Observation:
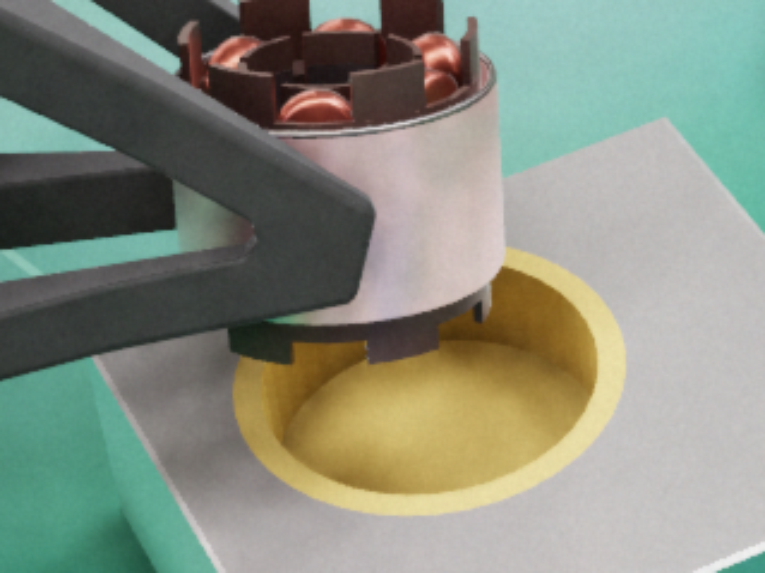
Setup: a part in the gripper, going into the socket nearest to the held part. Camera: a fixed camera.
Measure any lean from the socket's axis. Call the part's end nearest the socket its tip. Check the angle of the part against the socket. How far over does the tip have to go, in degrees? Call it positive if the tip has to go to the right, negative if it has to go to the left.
+5°

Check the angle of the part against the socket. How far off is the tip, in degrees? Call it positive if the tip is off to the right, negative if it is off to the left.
-5°

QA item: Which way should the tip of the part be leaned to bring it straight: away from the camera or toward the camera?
The tip should be leaned 20° away from the camera.

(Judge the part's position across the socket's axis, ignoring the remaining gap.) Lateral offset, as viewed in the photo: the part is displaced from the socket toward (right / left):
Left
